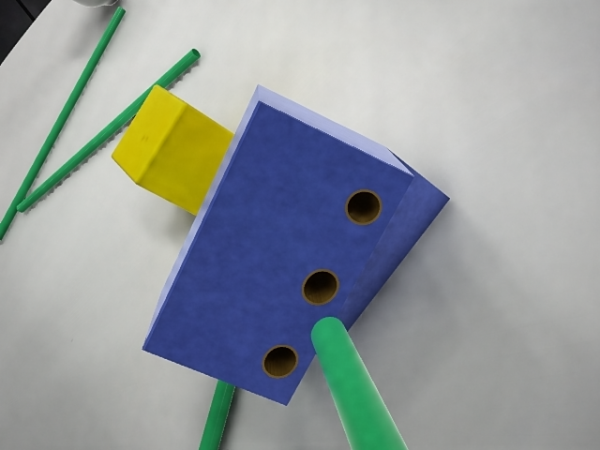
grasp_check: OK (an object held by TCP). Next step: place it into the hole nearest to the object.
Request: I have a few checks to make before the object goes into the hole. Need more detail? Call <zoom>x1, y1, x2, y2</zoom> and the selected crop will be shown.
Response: <zoom>200, 190, 430, 420</zoom>
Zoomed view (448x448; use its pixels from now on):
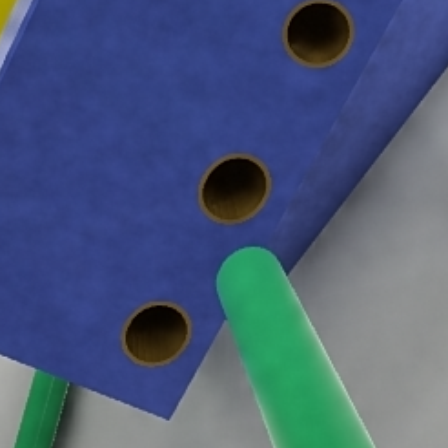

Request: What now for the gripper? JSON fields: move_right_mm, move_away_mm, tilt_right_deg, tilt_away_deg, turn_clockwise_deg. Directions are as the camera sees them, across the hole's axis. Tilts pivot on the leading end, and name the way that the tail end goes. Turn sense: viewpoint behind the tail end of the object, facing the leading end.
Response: {"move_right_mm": 0.8, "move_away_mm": 3.8, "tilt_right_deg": -4, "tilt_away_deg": 5, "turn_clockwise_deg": 0}

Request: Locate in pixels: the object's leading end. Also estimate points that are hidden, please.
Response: (249,279)

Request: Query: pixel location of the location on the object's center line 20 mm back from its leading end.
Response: (277,350)

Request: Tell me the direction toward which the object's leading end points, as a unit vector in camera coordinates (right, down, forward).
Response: [-0.11, -0.21, 0.97]

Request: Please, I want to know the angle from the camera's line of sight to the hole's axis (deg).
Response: 24

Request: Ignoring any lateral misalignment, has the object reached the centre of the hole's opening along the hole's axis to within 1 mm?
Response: no

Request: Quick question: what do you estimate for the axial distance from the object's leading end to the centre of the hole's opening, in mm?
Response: 35.2

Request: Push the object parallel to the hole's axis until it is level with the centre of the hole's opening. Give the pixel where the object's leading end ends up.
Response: (223,167)

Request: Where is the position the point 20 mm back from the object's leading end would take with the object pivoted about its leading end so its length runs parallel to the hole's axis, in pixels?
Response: (269,368)
